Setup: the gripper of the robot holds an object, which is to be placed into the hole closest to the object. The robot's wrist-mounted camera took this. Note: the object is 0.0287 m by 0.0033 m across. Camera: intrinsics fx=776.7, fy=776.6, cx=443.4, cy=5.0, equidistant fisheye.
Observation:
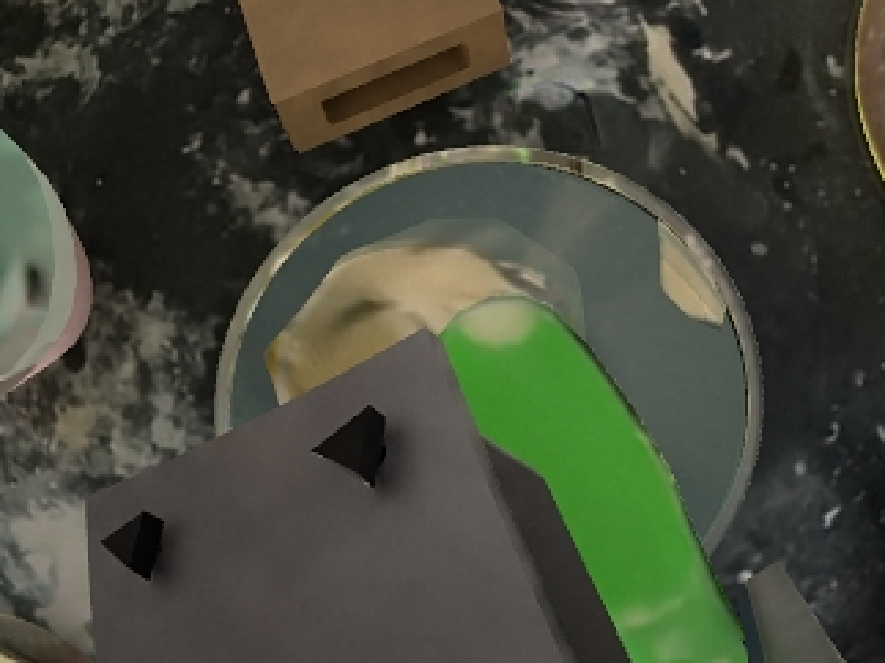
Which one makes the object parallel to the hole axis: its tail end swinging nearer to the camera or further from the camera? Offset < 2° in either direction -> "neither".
Nearer
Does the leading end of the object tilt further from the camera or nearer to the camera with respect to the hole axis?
Nearer
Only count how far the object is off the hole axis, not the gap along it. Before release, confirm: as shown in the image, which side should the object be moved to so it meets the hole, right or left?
Right
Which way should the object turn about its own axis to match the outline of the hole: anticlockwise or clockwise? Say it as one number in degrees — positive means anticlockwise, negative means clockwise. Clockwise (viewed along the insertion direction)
15
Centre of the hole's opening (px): (397, 84)
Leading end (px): (479, 301)
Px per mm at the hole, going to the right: 4.7
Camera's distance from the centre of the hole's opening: 16.5 cm
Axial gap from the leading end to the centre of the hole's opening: 53.6 mm
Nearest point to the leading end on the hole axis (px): (505, 288)
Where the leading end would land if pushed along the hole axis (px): (377, 94)
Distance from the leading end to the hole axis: 4.8 mm
